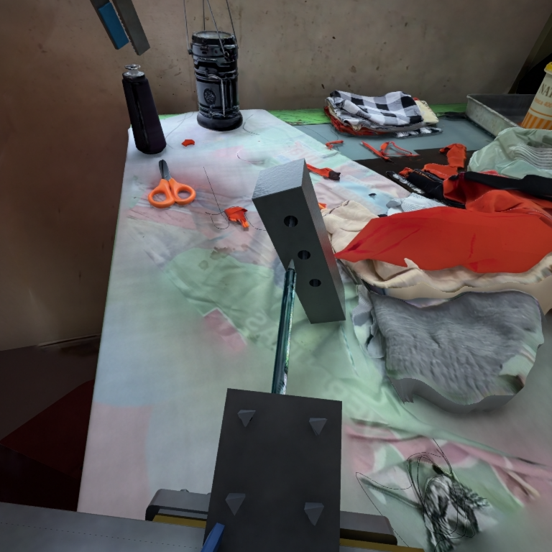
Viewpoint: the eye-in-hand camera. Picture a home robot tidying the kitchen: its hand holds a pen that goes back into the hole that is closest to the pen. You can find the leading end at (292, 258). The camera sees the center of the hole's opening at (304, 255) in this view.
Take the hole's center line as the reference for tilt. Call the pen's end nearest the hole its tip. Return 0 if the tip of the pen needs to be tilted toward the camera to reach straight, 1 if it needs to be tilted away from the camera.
1
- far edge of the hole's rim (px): (303, 259)
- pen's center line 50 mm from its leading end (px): (286, 316)
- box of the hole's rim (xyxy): [297, 250, 310, 259]
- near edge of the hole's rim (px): (304, 250)
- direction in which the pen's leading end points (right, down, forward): [0.11, -0.81, 0.57]
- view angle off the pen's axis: 52°
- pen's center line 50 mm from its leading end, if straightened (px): (286, 310)
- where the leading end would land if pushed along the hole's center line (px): (292, 253)
